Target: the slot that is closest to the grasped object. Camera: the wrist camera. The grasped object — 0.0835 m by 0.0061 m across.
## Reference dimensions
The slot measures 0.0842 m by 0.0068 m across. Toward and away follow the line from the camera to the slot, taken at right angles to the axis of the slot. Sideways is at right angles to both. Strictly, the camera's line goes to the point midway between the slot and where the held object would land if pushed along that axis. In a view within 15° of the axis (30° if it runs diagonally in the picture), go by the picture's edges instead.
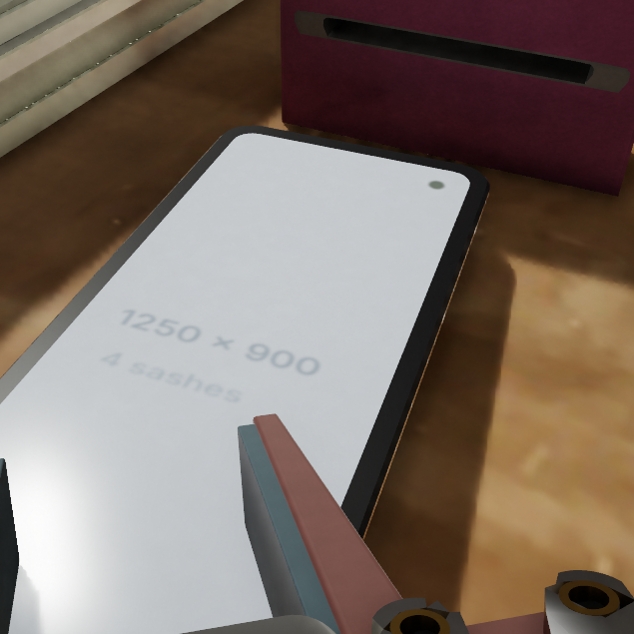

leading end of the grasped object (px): (358, 151)
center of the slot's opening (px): (451, 49)
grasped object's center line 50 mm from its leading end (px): (304, 237)
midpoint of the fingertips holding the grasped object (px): (128, 491)
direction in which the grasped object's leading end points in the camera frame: [0.36, -0.54, 0.76]
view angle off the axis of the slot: 30°

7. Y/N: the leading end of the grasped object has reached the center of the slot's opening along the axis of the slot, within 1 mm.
no
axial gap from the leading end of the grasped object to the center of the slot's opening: 30.2 mm
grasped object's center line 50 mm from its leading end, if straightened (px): (296, 250)
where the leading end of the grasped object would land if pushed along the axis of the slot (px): (389, 102)

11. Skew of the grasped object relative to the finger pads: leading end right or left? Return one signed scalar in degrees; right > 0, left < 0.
32

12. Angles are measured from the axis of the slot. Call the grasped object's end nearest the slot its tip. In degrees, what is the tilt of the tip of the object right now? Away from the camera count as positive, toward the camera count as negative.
+6°

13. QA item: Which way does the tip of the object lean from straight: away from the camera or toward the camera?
The tip leans 6° away from the camera.

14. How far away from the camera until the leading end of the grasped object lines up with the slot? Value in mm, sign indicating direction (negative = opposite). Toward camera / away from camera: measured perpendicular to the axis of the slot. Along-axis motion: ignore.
-28.5

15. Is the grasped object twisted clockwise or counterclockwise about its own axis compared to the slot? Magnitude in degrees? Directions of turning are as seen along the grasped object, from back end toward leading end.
0°
